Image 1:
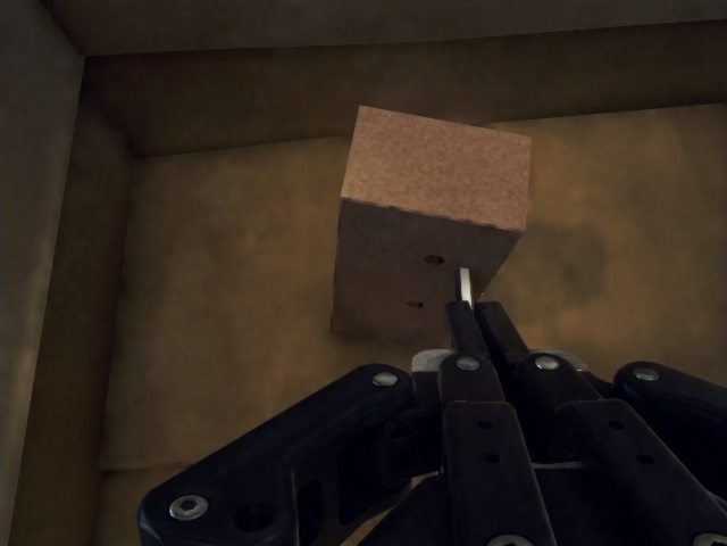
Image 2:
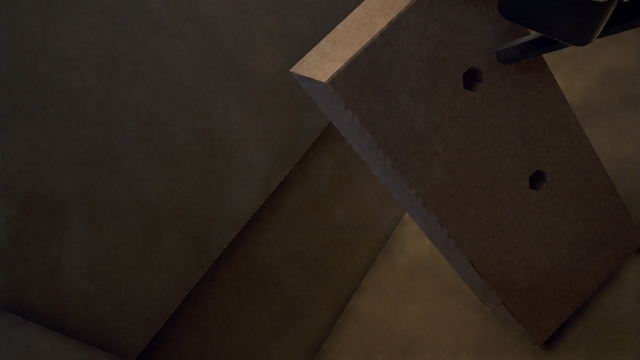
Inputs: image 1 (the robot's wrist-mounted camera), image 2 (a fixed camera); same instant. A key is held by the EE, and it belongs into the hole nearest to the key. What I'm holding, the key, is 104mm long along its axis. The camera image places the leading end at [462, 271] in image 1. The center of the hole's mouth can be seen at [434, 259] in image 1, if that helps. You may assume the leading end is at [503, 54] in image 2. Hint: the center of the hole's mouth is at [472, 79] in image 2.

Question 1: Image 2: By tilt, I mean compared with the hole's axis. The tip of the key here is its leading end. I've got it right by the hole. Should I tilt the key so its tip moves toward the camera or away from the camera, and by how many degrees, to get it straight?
Tip toward the camera, 6°
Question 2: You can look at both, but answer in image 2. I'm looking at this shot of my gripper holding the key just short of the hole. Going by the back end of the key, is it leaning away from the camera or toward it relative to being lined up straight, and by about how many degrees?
Toward the camera, 6°
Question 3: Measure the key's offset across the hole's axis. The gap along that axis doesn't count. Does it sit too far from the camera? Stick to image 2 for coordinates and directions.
Yes.
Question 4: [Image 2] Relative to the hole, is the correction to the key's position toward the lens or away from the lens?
Toward the lens
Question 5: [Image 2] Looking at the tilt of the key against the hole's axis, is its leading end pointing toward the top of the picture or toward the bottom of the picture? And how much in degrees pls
down, 13°
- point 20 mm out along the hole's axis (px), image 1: [426, 317]
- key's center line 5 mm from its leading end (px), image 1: [463, 284]
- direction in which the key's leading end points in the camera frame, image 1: [0.04, -0.80, 0.60]
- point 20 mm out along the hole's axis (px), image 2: [523, 87]
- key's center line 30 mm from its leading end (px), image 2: [588, 28]
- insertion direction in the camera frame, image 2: [-0.32, -0.28, 0.91]
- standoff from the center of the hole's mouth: 2.5 mm
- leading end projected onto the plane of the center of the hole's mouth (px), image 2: [497, 54]
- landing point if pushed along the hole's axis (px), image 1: [463, 264]
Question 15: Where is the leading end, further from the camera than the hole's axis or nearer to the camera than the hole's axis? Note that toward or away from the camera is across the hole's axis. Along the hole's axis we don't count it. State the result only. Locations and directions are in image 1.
further
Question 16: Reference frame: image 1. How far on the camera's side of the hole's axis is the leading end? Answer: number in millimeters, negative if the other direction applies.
-1.0
